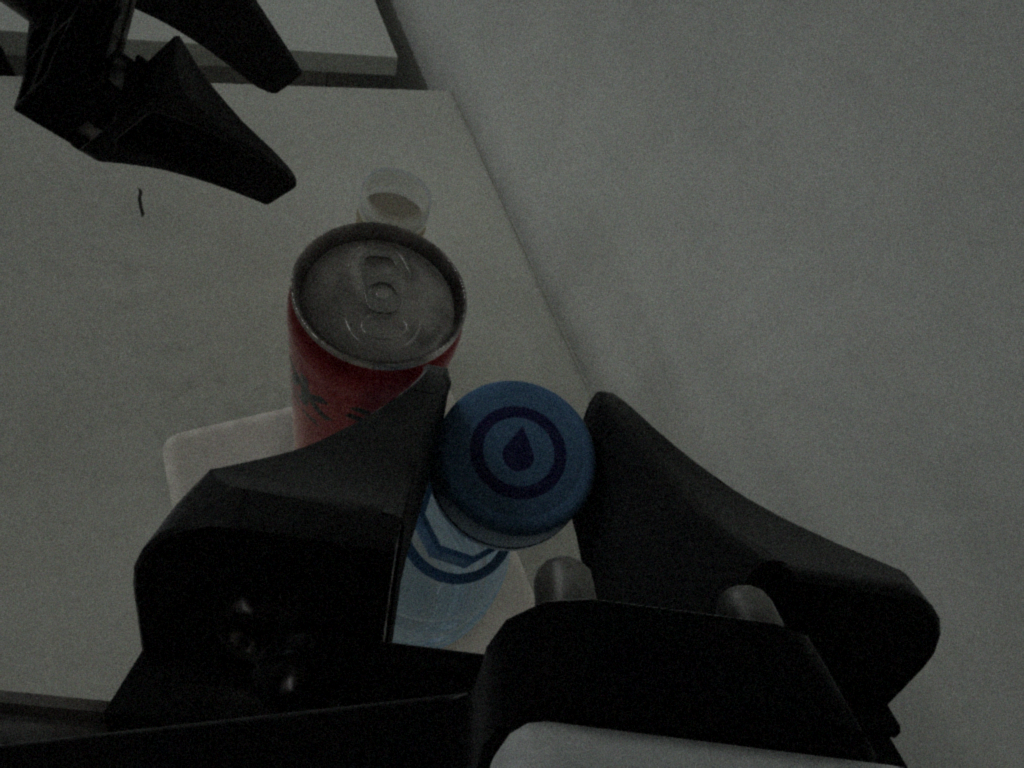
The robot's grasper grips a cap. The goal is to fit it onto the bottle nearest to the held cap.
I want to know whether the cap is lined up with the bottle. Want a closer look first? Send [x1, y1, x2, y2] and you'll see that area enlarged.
[340, 340, 640, 640]
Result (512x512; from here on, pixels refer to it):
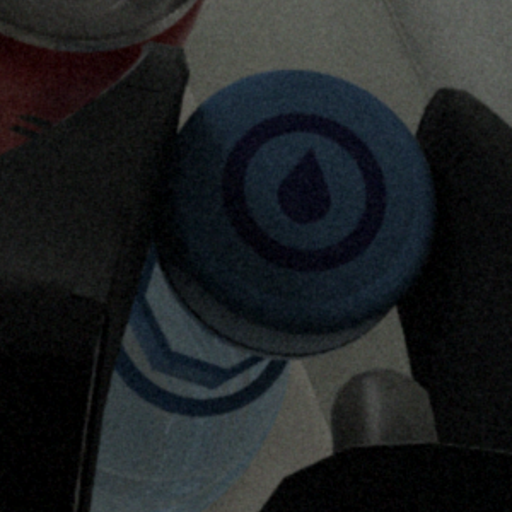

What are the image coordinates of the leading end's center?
(283, 227)

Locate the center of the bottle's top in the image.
(219, 290)

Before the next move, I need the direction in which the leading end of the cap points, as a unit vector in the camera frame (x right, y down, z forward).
[-0.18, 0.45, 0.87]

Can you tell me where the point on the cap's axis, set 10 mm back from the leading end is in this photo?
(299, 199)

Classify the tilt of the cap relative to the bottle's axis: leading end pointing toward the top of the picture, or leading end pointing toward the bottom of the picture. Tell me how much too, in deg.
0 deg

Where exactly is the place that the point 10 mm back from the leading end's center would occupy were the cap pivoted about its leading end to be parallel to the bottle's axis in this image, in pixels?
(311, 201)

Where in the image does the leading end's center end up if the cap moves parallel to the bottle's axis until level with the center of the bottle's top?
(217, 288)

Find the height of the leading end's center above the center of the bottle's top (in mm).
32

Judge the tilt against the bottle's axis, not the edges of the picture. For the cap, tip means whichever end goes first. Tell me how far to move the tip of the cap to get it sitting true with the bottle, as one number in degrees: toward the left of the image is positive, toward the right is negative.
8°

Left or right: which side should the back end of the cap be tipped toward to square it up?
Right

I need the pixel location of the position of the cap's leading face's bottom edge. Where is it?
(283, 360)
